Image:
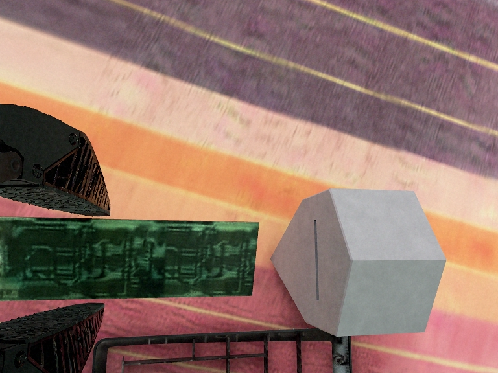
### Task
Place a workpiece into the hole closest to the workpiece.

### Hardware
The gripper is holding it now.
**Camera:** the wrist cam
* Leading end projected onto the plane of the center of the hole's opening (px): (314, 259)
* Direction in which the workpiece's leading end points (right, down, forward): [0.97, 0.04, 0.23]

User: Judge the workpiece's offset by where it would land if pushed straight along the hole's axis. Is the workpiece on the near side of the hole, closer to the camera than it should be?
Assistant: No

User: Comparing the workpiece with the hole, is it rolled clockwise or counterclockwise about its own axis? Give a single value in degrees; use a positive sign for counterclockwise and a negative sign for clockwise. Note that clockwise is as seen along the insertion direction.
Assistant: -22
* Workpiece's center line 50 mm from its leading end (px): (156, 259)
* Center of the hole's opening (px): (316, 259)

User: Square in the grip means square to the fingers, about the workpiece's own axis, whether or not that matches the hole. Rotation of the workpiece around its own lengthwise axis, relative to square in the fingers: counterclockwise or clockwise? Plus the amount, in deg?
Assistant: Clockwise, 21 degrees
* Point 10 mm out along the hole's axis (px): (298, 259)
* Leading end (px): (255, 259)
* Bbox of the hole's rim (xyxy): [314, 219, 319, 301]

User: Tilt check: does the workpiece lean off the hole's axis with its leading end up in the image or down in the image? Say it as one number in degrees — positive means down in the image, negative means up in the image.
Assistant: 0
